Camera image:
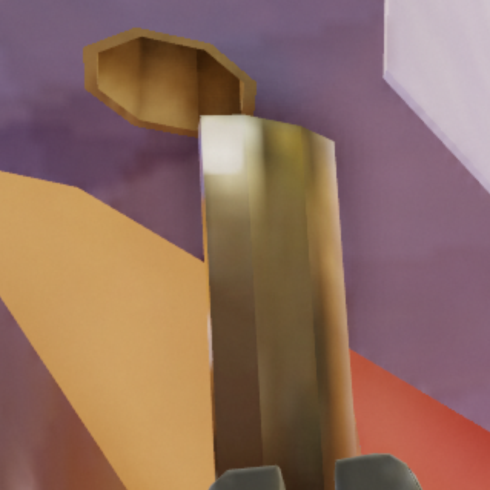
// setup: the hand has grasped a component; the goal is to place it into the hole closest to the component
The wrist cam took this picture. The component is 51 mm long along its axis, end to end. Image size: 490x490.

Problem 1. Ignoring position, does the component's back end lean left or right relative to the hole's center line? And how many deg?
right, 1°
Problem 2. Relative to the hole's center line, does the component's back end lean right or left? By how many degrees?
right, 1°
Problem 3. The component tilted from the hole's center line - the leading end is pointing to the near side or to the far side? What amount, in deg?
near side, 18°
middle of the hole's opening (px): (171, 85)
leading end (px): (265, 124)
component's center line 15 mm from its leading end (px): (282, 395)
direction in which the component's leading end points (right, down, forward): [-0.08, -0.95, 0.29]
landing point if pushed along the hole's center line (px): (262, 81)
